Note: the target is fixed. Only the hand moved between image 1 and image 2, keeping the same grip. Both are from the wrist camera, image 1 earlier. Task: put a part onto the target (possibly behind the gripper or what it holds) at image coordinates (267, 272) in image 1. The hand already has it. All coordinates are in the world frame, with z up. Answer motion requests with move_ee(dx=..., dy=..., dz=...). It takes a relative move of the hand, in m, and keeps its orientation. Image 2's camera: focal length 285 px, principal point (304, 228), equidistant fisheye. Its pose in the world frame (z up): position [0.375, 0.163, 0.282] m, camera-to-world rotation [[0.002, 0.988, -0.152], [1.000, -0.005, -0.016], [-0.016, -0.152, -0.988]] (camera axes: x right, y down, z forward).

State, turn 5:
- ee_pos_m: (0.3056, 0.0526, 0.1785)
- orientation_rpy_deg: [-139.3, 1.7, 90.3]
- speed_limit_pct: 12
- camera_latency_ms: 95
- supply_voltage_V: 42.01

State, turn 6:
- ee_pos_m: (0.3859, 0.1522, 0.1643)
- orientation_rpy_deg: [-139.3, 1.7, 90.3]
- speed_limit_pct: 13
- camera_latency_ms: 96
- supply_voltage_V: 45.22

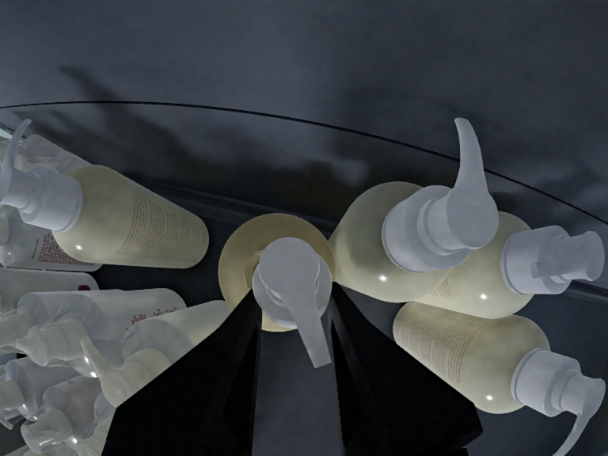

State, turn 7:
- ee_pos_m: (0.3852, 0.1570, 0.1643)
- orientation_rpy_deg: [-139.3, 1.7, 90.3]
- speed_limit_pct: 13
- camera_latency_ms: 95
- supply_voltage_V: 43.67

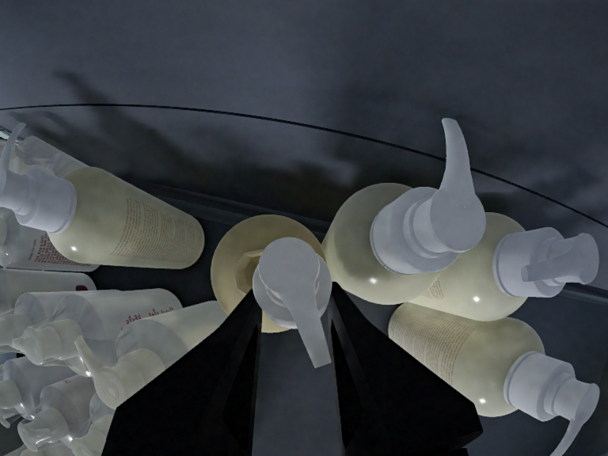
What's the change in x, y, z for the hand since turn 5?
(0.0796, 0.1044, -0.0142)
